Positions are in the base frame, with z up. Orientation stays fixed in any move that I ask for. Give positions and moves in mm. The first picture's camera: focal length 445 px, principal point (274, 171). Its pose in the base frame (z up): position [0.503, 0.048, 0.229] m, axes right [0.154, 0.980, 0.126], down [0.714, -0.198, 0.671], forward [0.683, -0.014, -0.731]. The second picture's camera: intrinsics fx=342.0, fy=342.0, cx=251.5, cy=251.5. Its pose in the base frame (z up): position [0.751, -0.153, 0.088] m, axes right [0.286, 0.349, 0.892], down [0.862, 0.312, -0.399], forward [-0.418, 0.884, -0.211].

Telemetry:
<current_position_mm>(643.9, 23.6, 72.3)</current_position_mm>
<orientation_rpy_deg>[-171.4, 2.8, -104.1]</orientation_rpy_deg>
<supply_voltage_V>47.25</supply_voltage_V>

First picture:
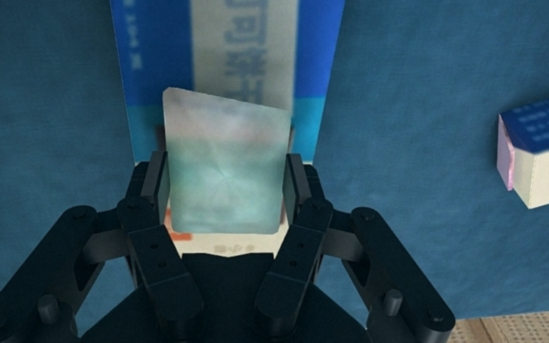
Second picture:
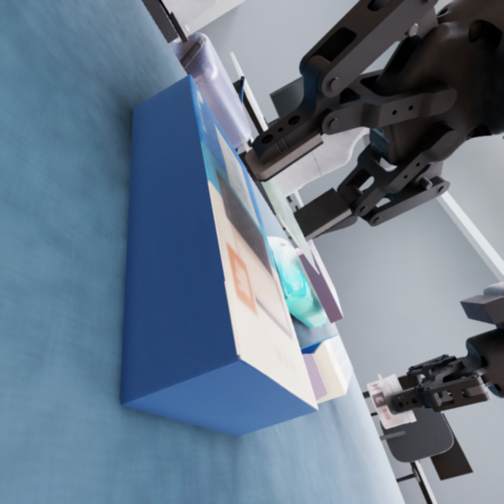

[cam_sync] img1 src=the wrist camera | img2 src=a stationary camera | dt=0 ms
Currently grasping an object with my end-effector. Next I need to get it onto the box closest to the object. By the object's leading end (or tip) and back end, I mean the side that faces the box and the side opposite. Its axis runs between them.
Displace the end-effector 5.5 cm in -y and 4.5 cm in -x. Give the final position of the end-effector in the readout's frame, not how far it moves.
(598.9, -31.4, 72.3)
